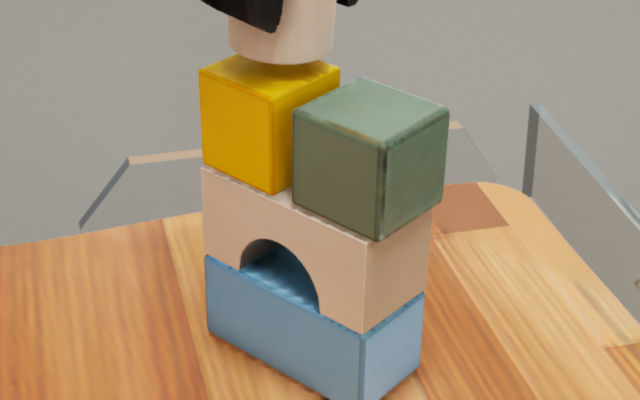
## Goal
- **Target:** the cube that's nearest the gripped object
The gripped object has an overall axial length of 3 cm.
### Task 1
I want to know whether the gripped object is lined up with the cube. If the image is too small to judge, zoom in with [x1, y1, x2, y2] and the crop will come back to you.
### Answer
[130, 0, 410, 280]
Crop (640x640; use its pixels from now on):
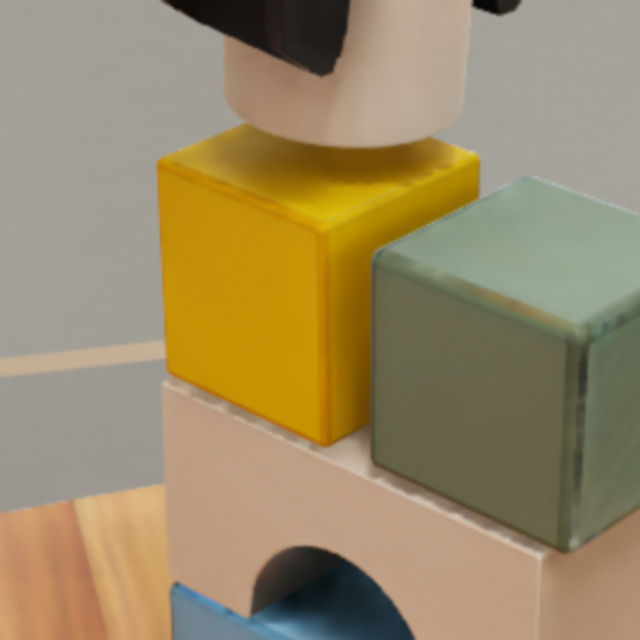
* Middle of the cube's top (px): (319, 153)
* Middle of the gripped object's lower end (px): (342, 98)
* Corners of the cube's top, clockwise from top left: (151, 154), (316, 90), (485, 151), (322, 223)
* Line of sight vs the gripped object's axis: 66°
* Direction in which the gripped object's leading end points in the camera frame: [-0.08, 0.85, 0.52]
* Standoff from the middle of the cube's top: 5.7 mm
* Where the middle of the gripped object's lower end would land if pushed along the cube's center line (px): (342, 143)

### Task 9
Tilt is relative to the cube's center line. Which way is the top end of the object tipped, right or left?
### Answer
It's tipped right.

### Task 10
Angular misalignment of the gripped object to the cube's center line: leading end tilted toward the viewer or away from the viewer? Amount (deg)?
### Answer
2° away

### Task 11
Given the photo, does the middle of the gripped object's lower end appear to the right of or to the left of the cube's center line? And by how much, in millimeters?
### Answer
2.8 mm right

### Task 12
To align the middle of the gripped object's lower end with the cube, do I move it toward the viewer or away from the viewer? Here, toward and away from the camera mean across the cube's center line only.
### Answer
Toward

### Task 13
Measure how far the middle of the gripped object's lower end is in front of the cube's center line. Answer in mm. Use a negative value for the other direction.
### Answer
-3.1
